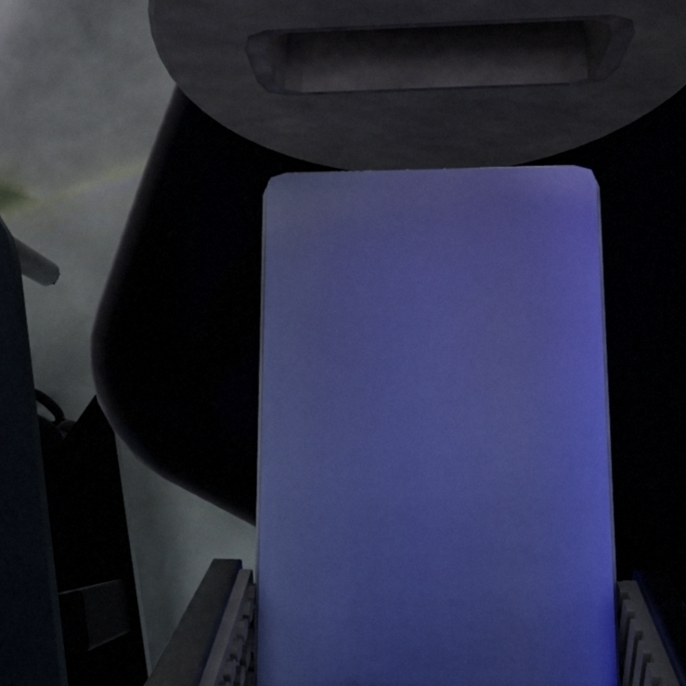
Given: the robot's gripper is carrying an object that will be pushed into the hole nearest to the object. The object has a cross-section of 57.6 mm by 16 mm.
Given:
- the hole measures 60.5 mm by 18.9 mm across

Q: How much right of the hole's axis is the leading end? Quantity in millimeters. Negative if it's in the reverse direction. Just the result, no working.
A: -1.7
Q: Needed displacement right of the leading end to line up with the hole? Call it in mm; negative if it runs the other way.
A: +1.7
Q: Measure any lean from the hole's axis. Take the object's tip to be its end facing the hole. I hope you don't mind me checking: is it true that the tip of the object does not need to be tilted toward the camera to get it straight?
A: Yes
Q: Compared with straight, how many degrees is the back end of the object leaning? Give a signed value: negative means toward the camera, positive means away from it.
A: +5°
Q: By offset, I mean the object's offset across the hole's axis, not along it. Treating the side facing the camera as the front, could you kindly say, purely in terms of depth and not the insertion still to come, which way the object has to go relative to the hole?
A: Toward the front
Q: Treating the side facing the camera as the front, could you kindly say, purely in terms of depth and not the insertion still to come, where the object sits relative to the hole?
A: Behind it
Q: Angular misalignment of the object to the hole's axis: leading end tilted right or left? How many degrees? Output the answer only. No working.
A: 0°
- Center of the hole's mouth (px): (435, 59)
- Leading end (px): (427, 176)
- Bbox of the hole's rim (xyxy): [259, 18, 620, 93]
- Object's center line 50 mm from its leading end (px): (430, 462)
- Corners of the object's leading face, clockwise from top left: (266, 166), (596, 158), (577, 185), (280, 192)
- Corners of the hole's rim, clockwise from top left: (259, 34), (620, 18), (593, 81), (279, 93)
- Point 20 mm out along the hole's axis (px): (437, 160)
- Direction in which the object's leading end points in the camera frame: [0.00, -0.99, 0.13]
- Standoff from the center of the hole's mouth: 21.9 mm
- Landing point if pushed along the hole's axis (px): (425, 66)
